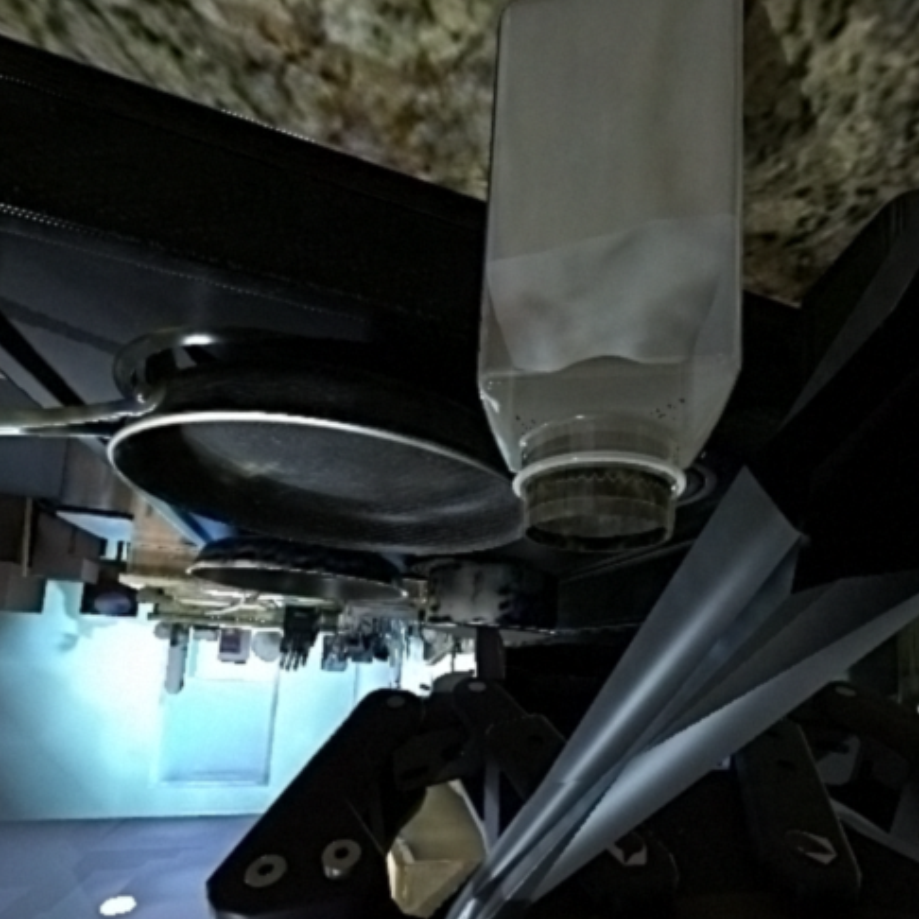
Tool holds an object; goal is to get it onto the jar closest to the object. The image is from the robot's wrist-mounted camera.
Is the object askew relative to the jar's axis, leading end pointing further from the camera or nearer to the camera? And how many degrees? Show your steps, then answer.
If it were straight, the object would be seen about 89° from end-on
It's seen about 101° from end-on
Its tail end leans 101 - 89 = 12° further from the camera, so its leading end points nearer to the camera
So: nearer, 12 deg
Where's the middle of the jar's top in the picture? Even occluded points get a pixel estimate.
x=594, y=535
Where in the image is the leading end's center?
x=588, y=657
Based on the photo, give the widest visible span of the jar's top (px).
151 px
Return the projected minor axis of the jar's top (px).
38 px
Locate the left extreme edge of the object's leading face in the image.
x=496, y=654
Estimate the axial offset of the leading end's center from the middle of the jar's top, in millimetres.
40.5 mm
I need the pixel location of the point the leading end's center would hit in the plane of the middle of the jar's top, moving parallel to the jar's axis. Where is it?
x=593, y=522
